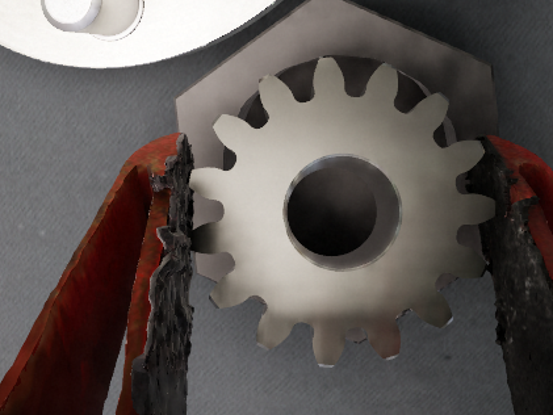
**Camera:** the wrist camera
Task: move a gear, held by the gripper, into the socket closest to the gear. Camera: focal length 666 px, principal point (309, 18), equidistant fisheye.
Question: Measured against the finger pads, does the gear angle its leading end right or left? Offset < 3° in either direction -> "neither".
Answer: neither

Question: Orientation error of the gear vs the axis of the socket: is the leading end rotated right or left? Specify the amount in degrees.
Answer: 4° left

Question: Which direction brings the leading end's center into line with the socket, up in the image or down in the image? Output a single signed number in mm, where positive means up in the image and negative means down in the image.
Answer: 4.5

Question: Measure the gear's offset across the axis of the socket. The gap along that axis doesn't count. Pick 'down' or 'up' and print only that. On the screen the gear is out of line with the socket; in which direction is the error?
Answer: down

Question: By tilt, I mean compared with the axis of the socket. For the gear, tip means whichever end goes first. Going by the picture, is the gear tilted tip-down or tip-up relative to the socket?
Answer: tip-down

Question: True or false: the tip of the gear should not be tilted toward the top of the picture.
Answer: False
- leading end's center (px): (331, 211)
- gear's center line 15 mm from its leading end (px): (337, 212)
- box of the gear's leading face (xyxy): [208, 89, 453, 332]
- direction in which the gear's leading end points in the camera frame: [-0.03, 0.28, 0.96]
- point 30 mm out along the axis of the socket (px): (340, 214)
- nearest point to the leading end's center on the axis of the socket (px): (341, 186)
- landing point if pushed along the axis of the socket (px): (333, 199)
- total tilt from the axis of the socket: 14°
